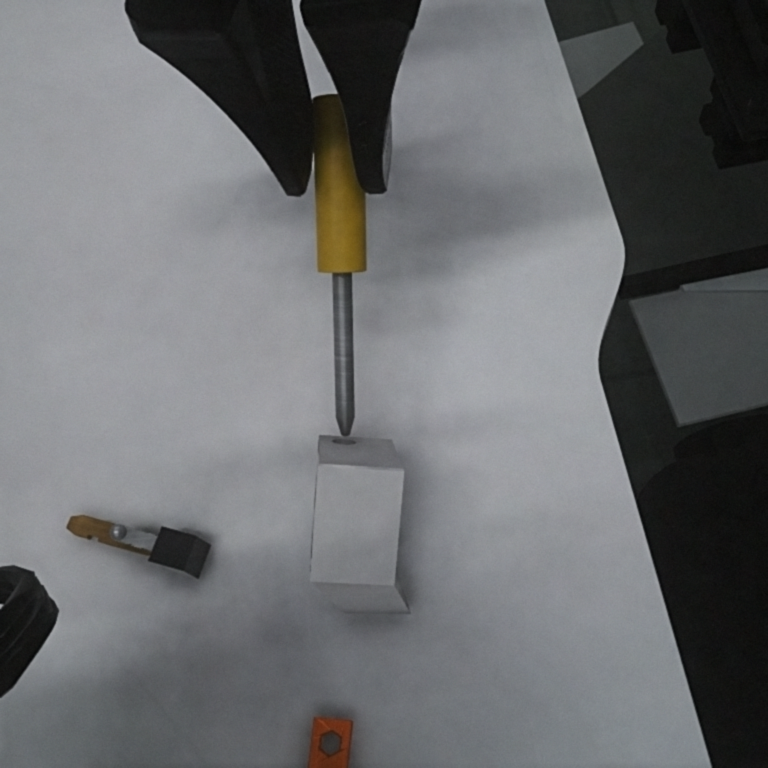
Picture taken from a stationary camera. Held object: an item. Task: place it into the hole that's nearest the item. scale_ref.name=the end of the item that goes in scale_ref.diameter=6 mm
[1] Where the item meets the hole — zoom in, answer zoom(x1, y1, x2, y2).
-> zoom(290, 340, 420, 470)
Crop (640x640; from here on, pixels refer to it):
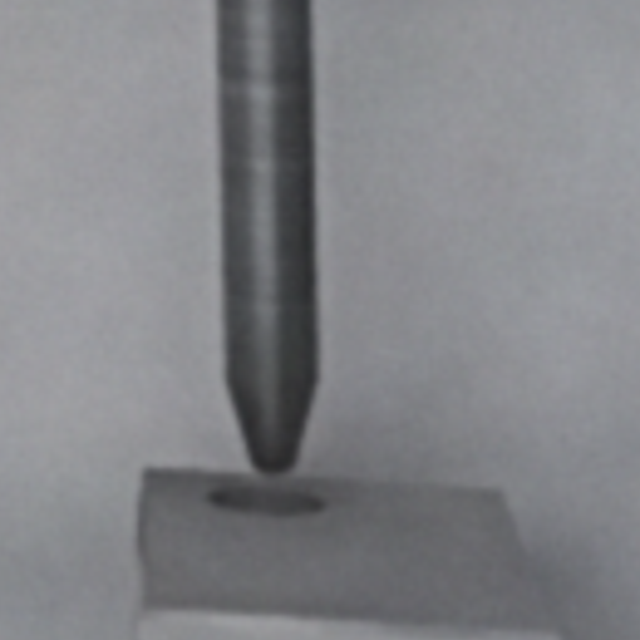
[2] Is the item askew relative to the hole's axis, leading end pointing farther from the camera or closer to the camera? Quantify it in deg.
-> farther, 2.1°
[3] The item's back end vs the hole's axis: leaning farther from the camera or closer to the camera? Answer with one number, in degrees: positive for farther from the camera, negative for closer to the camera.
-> -2.1
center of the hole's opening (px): (267, 501)
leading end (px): (273, 469)
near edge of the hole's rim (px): (266, 514)
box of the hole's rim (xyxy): [208, 487, 327, 515]
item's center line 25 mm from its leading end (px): (265, 82)
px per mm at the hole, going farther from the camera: 3.5
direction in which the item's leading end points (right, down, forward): [0.01, 0.98, 0.18]
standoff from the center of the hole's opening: 0.2 cm
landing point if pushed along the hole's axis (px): (271, 496)
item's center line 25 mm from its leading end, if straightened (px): (303, 81)
